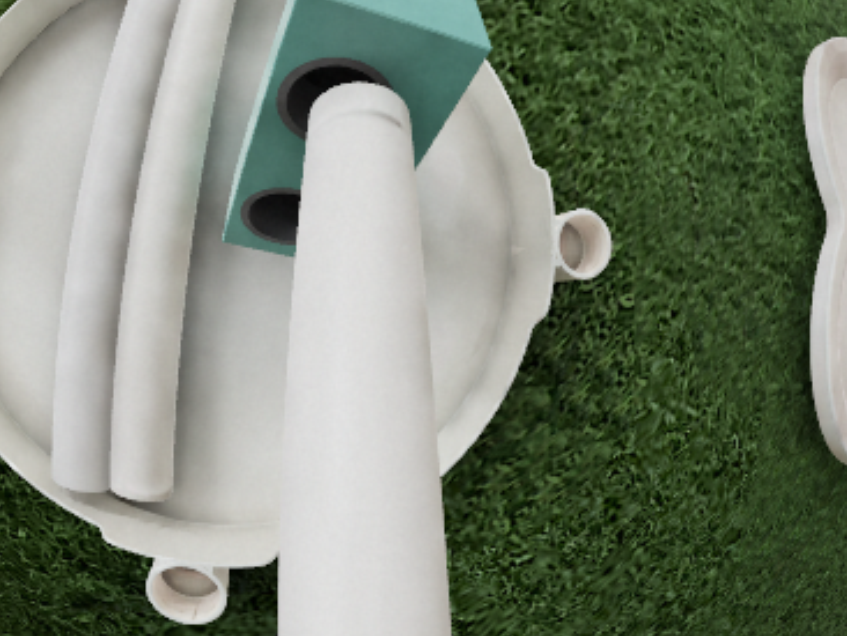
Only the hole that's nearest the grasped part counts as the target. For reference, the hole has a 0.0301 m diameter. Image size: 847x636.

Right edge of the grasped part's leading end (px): x=409, y=122
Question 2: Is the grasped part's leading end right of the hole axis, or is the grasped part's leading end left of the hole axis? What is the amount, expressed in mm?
7.1 mm right
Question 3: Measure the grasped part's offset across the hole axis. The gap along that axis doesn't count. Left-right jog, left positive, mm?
7.1 mm
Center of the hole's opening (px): x=335, y=105
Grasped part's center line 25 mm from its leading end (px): x=359, y=186
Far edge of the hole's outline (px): x=335, y=141
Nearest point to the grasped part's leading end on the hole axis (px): x=335, y=121
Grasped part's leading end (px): x=359, y=120
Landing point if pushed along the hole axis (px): x=359, y=105
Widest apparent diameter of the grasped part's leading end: 101 px
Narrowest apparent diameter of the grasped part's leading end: 74 px
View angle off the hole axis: 41°
